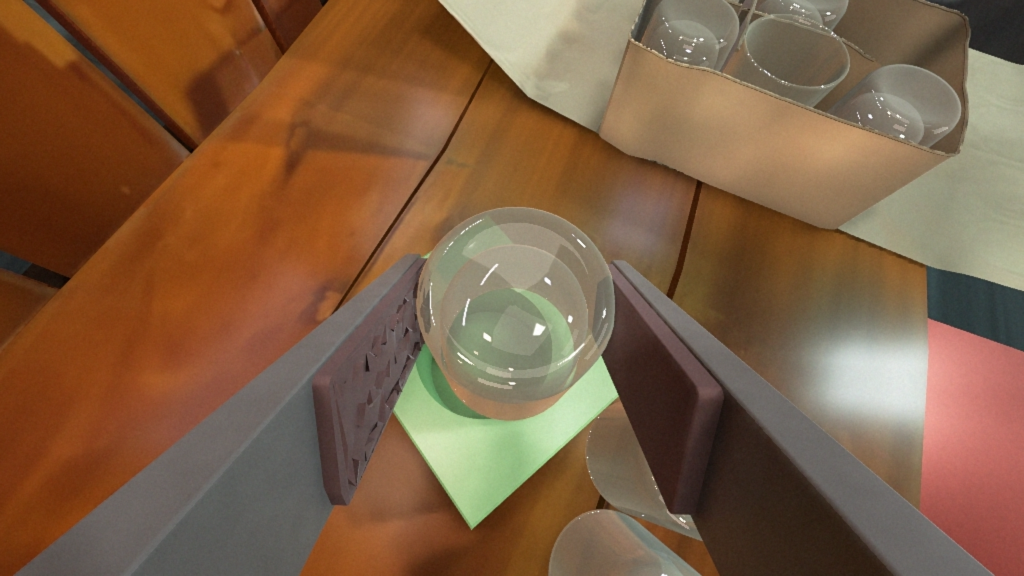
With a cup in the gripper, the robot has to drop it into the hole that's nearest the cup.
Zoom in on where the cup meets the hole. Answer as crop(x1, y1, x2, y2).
crop(330, 150, 690, 510)
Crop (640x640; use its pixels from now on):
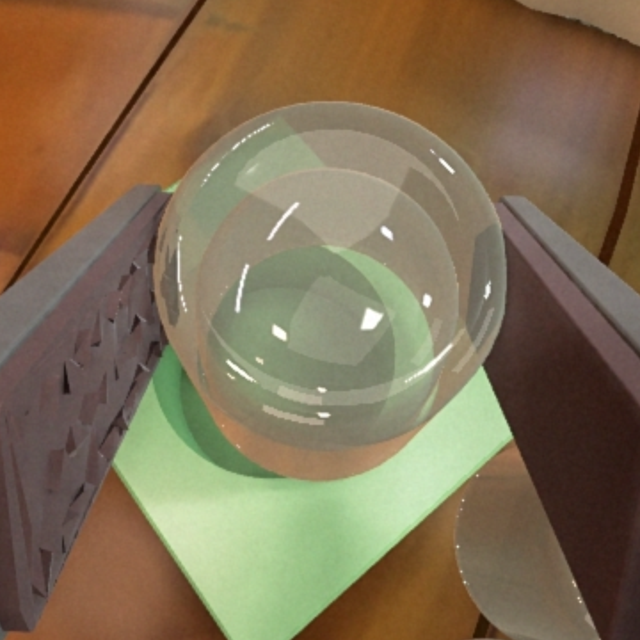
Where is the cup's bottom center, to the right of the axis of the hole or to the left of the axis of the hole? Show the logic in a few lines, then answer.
Bottom at [319, 353], hole at [273, 350]
Gap along the axis ≈ 3.6 mm
Pushed straight in, it lands at [319, 357]
Its miss has a component of 45.6 px right
Scale that way ≈ 4.78 px/mm
Offset = 45.6 / 4.78 = 9.5 mm
=> Right
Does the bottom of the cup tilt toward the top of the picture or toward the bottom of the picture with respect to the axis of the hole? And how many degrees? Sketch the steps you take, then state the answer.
Bottom at [319, 353]
50 mm back along its center line: [328, 285]
If it were straight, that would be at [328, 274]
The difference has a component of 10.7 px toward the bottom of the picture
At about 6.99 px/mm, that's 10.7 / 6.99 = 1.5 mm
Its top leans asin(1.5 / 50) = 2° that way, so its bottom points toward the top of the picture
=> Up, 2 deg
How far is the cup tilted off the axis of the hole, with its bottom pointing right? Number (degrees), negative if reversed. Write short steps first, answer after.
Bottom at [319, 353]
50 mm back along its center line: [328, 285]
If it were straight, that would be at [328, 274]
The difference has a component of 0.9 px left
At about 7.35 px/mm, that's 0.9 / 7.35 = 0.1 mm
Its top leans asin(0.1 / 50) = 0° that way
=> 0
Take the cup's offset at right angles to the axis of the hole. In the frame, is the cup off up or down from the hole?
down
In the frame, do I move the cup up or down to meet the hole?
up
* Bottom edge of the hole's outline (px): [270, 478]
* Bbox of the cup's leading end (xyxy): [198, 240, 439, 481]
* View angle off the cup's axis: 11 deg
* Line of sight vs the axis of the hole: 13 deg
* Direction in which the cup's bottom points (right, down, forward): [-0.03, 0.33, 0.94]
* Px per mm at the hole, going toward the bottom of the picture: 4.7
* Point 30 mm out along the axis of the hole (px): [267, 311]
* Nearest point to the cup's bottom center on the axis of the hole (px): [273, 346]
